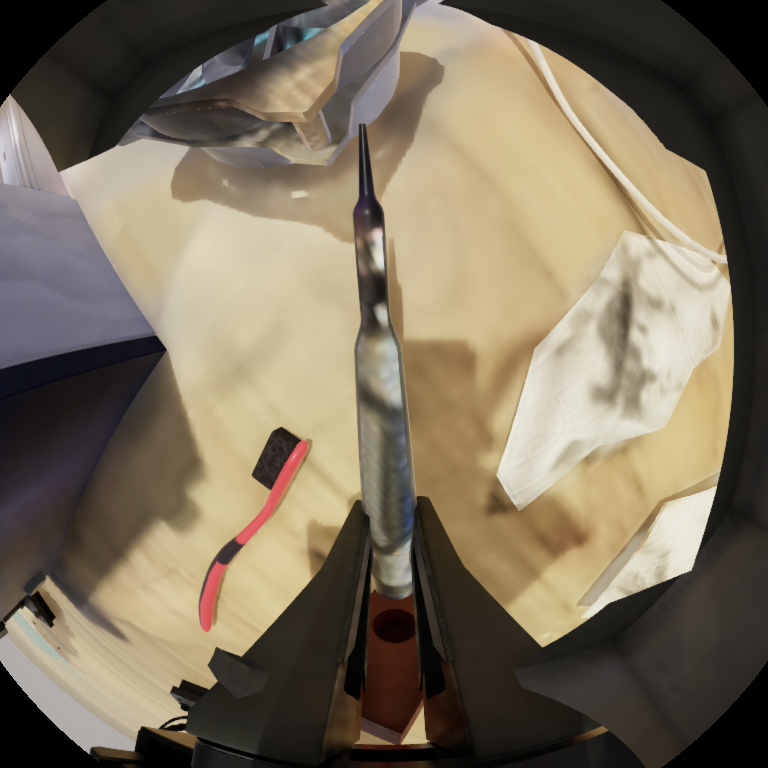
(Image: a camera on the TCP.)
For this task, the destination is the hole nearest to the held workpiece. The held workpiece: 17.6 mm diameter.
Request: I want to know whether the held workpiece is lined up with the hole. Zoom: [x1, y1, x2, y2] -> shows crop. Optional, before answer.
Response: [270, 420, 570, 720]
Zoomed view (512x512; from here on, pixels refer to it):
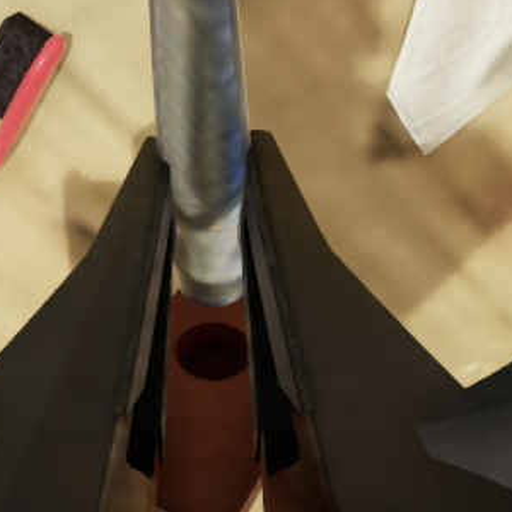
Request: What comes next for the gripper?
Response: Swing the held workpiece's back end 3° to the right and 12° away from the viewer, pivoting on its leading end. Shift the held workpiece 0.7 mm to the right and 3.3 mm toward the viewer. Then guide it straight in.
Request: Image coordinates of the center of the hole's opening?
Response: (213, 350)
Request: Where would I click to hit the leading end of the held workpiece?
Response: (213, 276)
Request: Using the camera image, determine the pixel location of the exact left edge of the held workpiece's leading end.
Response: (176, 275)
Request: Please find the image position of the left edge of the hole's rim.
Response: (174, 348)
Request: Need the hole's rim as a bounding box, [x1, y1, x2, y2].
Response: [175, 322, 251, 380]
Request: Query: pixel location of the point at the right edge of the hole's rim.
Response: (252, 350)
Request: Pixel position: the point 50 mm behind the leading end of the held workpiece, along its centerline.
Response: (202, 128)
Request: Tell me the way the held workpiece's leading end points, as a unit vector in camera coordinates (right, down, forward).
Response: [0.06, 0.91, 0.42]
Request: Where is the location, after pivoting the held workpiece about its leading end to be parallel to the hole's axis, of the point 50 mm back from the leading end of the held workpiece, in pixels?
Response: (219, 93)
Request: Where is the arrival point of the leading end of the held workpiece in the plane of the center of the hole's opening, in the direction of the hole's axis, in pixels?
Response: (211, 340)
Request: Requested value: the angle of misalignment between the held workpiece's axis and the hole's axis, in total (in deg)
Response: 12°
